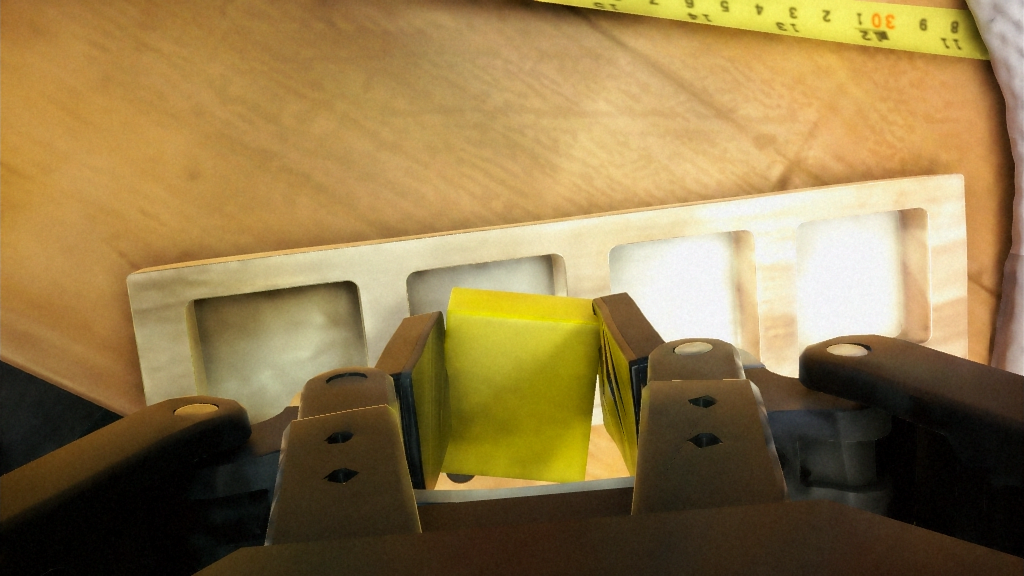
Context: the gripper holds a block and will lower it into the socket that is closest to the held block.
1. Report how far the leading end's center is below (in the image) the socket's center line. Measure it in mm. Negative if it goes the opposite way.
-2
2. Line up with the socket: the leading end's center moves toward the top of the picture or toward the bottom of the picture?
down
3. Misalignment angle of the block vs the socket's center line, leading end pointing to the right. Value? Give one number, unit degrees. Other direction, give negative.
11
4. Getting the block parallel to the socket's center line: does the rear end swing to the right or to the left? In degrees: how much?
right, 11°
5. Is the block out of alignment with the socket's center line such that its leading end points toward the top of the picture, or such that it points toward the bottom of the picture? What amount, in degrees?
up, 8°
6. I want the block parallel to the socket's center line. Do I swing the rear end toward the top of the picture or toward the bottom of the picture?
up
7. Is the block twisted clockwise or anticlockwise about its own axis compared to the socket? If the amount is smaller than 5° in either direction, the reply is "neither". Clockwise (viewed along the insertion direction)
clockwise
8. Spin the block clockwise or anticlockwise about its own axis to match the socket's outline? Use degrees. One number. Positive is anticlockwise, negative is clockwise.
11
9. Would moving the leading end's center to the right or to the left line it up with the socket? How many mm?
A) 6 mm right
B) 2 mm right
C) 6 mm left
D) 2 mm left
B
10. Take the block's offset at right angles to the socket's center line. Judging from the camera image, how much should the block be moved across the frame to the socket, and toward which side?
2 mm toward the right
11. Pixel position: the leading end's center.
[517, 369]
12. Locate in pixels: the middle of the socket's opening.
[493, 338]
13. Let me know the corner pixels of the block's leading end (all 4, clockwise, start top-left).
[452, 285], [596, 298], [578, 448], [441, 437]
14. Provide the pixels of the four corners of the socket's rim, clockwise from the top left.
[403, 272], [563, 251], [577, 400], [423, 425]
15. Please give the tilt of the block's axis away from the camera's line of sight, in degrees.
22°
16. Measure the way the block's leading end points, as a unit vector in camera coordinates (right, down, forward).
[0.00, -0.28, 0.96]
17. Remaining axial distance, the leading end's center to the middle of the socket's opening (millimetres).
40 mm
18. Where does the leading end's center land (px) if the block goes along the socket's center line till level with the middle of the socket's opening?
[484, 330]
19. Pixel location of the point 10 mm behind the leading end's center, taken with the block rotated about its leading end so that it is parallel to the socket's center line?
[527, 382]
